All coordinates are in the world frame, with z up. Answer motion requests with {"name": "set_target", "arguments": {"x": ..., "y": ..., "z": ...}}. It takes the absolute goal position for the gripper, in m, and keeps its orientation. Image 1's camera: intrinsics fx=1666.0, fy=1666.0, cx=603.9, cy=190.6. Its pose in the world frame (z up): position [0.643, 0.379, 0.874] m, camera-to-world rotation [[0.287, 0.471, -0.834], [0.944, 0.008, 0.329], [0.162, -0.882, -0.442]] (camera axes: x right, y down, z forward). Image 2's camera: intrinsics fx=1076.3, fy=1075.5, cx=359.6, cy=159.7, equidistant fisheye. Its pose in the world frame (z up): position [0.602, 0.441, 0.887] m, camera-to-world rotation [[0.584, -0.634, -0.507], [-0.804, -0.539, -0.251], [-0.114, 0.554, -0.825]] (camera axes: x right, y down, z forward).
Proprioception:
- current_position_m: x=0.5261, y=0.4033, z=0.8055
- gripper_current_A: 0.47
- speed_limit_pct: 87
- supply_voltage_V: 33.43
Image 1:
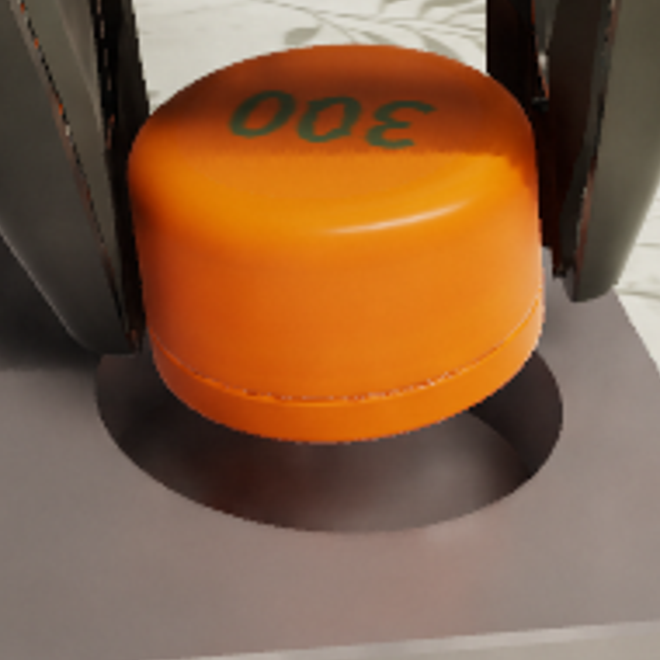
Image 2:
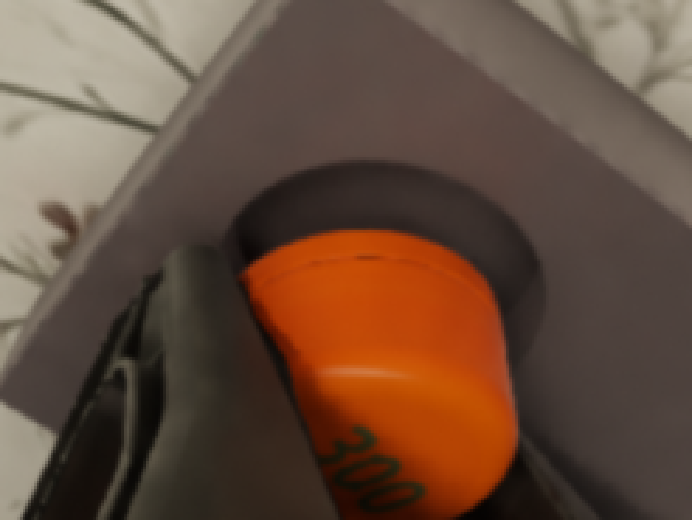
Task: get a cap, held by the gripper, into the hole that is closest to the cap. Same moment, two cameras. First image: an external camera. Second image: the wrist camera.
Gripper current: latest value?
0.47 A
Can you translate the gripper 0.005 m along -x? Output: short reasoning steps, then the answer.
Now at x=0.5261, y=0.4033, z=0.8055
Move by x=-0.0050, y=0.0000, z=0.0000
x: 0.5261 - 0.0050 = 0.5211
y: 0.4033 + 0.0000 = 0.4033
z: 0.8055 + 0.0000 = 0.8055
=> {"name": "set_target", "arguments": {"x": 0.5211, "y": 0.4033, "z": 0.8055}}
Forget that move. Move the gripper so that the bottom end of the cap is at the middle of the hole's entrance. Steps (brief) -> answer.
Now at x=0.5261, y=0.4033, z=0.8055
Move by x=0.0017, y=-0.0010, z=-0.0050
x: 0.5261 + 0.0017 = 0.5278
y: 0.4033 - 0.0010 = 0.4023
z: 0.8055 - 0.0050 = 0.8005
=> {"name": "set_target", "arguments": {"x": 0.5278, "y": 0.4023, "z": 0.8005}}
